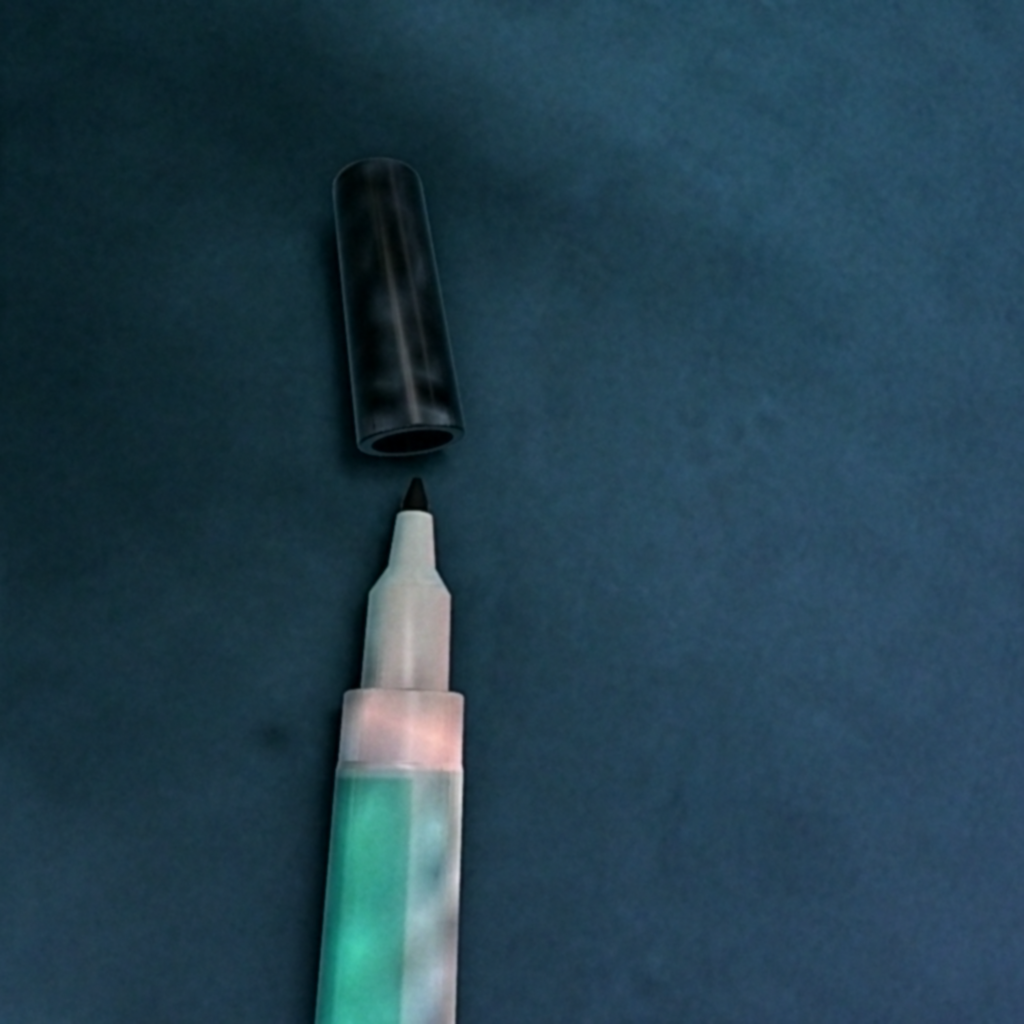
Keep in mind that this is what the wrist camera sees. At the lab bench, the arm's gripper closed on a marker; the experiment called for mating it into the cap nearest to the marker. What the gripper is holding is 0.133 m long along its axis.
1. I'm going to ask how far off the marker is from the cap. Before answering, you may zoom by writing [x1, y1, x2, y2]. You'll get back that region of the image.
[270, 360, 610, 700]
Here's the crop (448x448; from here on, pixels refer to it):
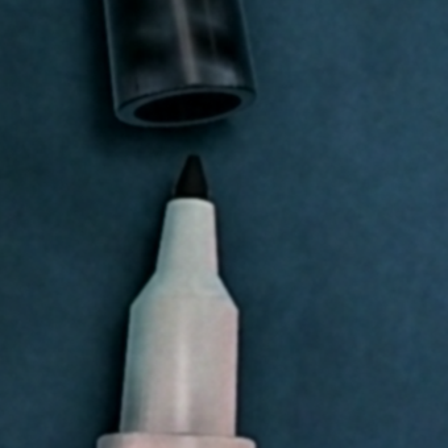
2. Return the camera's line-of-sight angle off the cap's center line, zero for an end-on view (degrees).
75°
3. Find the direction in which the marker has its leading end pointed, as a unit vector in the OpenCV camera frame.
[0.01, -0.94, 0.33]
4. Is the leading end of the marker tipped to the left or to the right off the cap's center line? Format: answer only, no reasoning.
right
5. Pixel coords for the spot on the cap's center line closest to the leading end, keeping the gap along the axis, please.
(194, 152)
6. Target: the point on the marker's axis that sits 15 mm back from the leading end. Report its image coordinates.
(186, 283)
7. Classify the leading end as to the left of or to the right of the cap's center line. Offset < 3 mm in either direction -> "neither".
neither
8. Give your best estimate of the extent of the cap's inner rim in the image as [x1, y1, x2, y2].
[133, 91, 242, 122]
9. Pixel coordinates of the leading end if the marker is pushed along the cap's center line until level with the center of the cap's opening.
(187, 113)
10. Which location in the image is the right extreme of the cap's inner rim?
(242, 101)
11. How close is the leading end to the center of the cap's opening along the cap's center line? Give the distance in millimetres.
5 mm
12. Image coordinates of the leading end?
(193, 157)
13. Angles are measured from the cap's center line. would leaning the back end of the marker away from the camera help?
yes
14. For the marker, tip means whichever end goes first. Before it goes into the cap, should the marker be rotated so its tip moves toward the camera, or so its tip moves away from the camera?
It should be rotated so its tip moves toward the camera.
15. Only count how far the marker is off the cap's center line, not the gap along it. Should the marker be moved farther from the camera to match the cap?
No
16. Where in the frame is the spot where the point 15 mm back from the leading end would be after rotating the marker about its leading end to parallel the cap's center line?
(211, 285)
